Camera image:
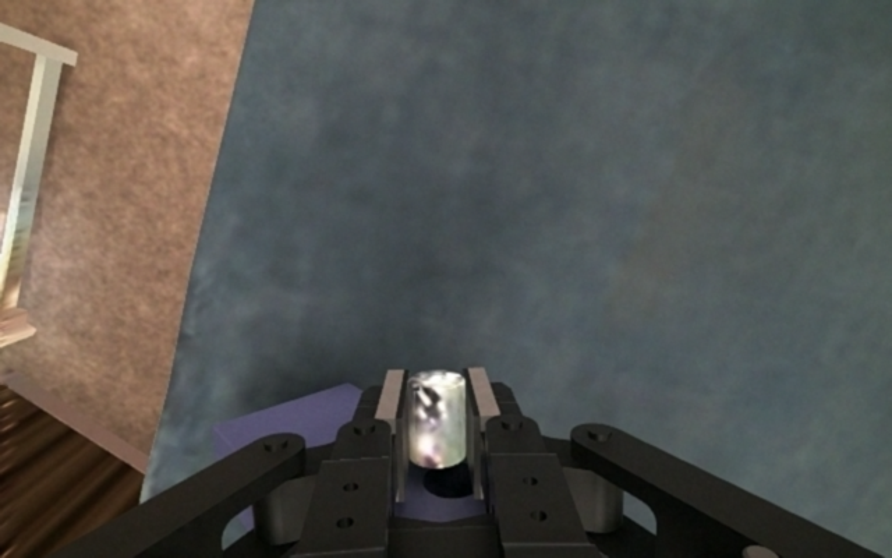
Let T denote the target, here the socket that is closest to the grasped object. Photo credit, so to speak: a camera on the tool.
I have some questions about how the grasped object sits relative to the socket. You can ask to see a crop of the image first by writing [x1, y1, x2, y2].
[330, 360, 520, 550]
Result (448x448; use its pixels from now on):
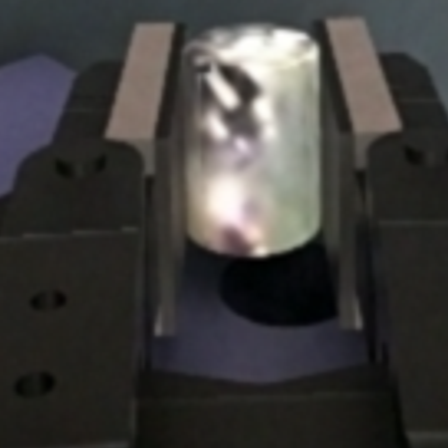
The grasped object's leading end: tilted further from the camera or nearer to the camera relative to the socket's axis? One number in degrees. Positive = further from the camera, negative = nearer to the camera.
-4
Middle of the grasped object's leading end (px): [254, 222]
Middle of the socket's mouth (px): [291, 282]
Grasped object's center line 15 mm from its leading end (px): [252, 107]
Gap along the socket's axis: 8.3 mm
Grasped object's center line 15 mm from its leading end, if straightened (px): [252, 111]
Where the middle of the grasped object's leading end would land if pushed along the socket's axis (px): [254, 282]
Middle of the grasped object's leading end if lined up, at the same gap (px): [291, 222]
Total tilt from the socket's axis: 4°
